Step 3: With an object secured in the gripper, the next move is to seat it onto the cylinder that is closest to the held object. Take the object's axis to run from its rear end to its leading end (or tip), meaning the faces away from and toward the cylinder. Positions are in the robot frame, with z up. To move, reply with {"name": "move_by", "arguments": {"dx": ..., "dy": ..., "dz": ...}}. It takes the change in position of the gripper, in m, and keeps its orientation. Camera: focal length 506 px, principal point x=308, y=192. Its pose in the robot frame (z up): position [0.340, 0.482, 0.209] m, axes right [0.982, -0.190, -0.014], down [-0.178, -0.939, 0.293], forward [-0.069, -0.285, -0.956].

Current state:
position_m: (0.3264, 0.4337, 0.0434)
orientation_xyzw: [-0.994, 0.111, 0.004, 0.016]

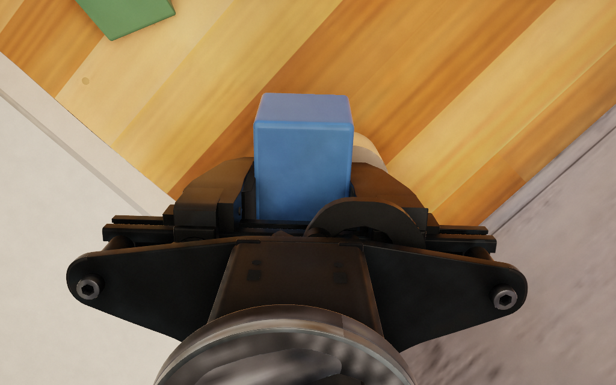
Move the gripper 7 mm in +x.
{"name": "move_by", "arguments": {"dx": 0.0070, "dy": 0.0000, "dz": 0.0000}}
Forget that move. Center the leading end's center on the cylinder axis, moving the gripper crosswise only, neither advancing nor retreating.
{"name": "move_by", "arguments": {"dx": 0.0162, "dy": -0.0077, "dz": 0.0000}}
